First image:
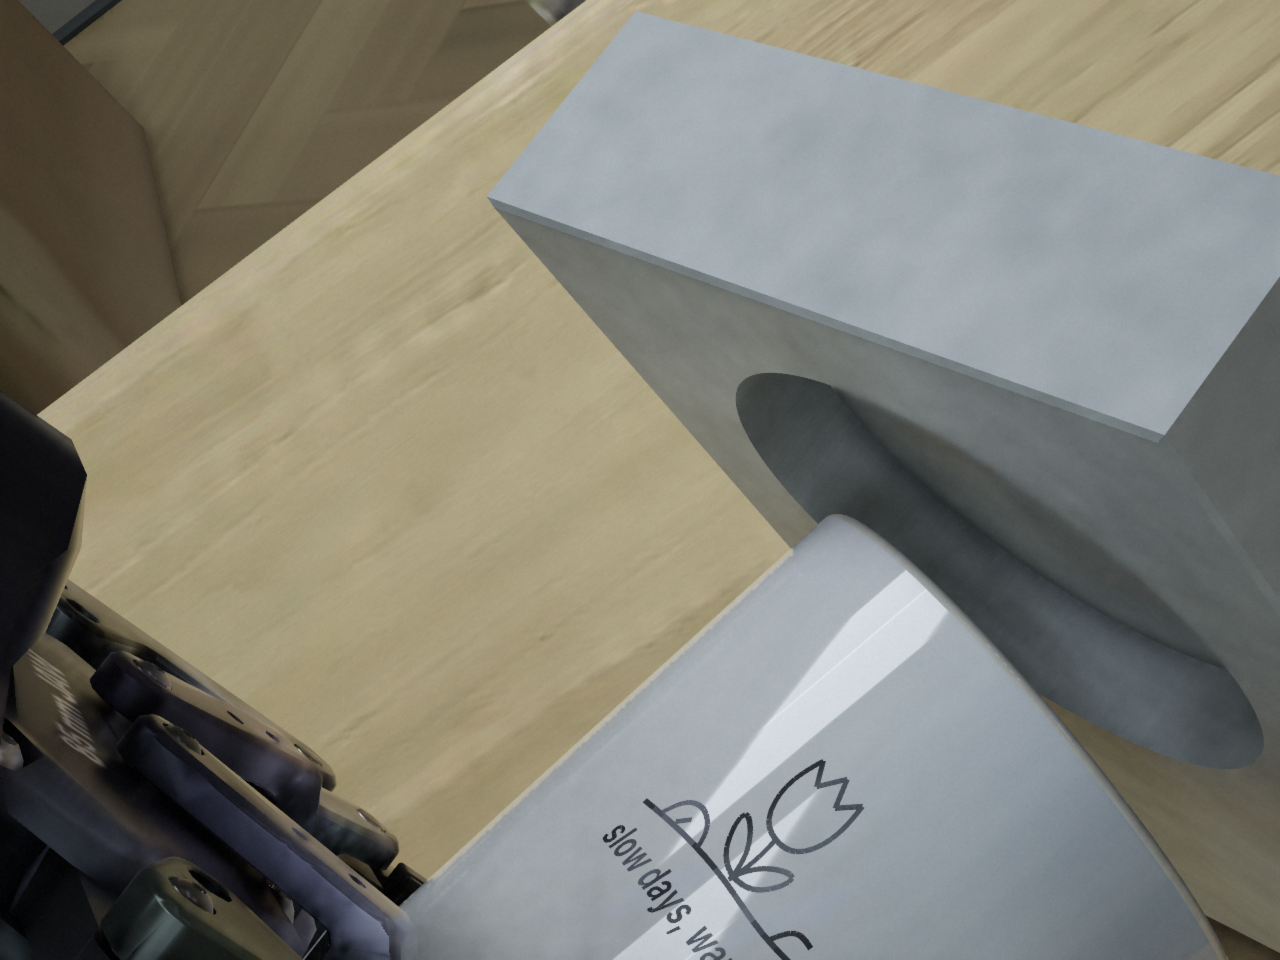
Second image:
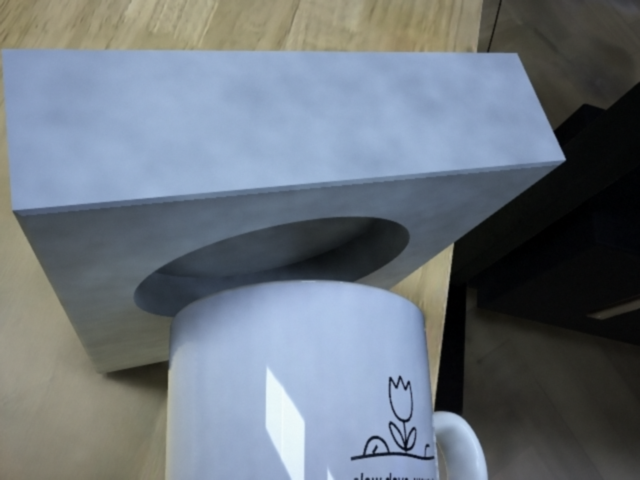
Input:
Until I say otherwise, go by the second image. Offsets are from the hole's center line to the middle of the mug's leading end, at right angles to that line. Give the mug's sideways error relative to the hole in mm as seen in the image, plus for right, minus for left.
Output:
+3 mm
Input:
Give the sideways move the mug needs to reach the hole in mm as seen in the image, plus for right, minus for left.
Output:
-3 mm
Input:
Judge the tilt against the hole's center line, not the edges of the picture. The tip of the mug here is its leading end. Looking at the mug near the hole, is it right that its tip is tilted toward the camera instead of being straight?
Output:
No
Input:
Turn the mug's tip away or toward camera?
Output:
toward
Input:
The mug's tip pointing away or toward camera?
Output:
away
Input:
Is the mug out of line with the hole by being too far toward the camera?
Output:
No
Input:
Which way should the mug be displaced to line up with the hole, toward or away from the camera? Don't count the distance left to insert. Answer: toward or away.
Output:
toward
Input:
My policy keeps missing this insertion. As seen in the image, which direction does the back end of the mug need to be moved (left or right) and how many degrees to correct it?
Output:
Right, 11 degrees
